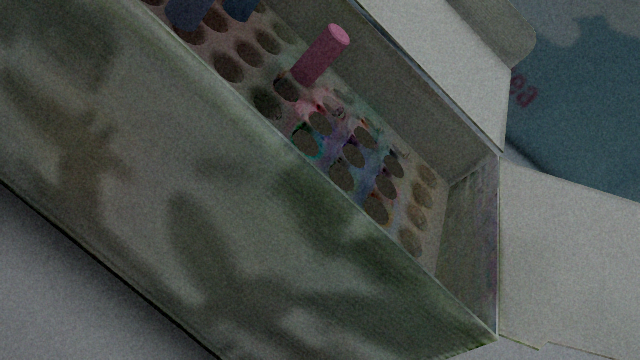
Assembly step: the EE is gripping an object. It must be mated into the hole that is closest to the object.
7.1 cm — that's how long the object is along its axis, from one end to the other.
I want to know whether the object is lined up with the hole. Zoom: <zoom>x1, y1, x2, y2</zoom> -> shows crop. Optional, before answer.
<zoom>130, 0, 240, 110</zoom>
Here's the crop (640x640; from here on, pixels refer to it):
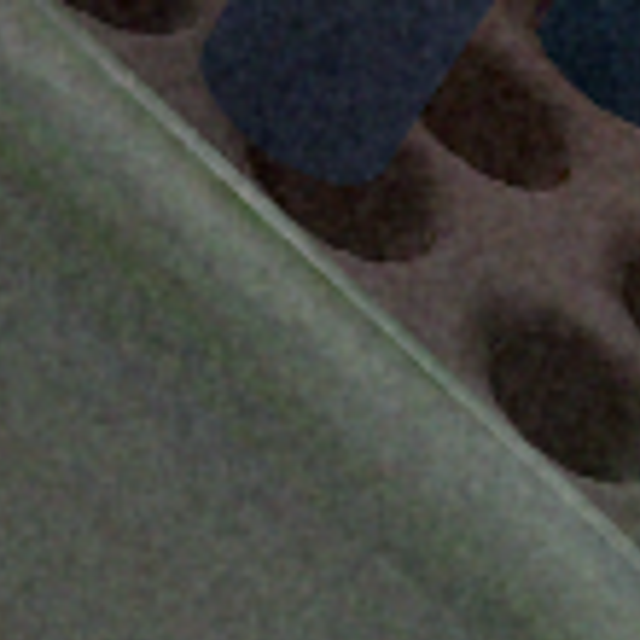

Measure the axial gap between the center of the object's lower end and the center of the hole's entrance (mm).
2.0 mm

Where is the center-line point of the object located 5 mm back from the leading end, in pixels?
(350, 19)

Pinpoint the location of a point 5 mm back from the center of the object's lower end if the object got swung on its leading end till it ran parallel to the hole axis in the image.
(347, 17)

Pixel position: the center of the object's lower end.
(296, 106)

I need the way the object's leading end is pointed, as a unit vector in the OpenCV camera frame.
[-0.63, 0.52, 0.58]

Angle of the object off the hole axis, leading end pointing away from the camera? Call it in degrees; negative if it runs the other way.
0

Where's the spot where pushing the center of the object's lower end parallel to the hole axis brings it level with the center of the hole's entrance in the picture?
(276, 140)
